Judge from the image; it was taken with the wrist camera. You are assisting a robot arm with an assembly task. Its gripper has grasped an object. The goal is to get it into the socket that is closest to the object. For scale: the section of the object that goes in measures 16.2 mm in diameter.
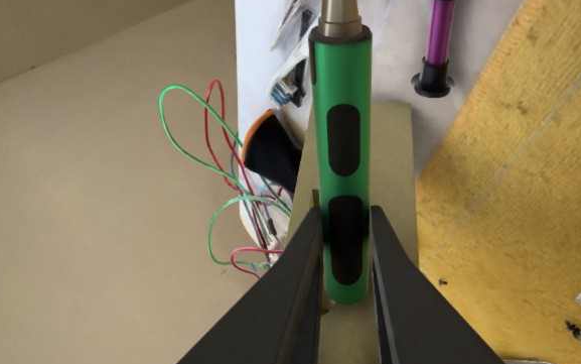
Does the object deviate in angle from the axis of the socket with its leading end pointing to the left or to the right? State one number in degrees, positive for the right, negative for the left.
-1.0

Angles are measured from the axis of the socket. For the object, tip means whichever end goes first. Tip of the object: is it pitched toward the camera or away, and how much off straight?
Toward, 12.1°

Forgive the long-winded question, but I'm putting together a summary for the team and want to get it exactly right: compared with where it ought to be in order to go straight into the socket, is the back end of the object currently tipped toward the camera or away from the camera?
Away

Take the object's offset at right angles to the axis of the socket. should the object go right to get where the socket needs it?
no

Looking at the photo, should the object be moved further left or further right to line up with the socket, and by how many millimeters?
Further left, 12.9 mm
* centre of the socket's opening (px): [312, 293]
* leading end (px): [346, 288]
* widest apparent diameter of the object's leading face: 43 px
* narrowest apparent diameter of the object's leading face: 34 px
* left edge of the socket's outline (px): [288, 296]
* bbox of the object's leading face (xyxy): [325, 272, 368, 306]
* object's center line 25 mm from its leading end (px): [345, 239]
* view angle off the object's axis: 40.2 deg
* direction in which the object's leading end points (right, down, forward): [0.02, 0.82, 0.57]
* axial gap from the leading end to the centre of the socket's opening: 3.1 mm
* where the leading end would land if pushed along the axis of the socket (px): [347, 292]
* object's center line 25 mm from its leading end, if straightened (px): [346, 251]
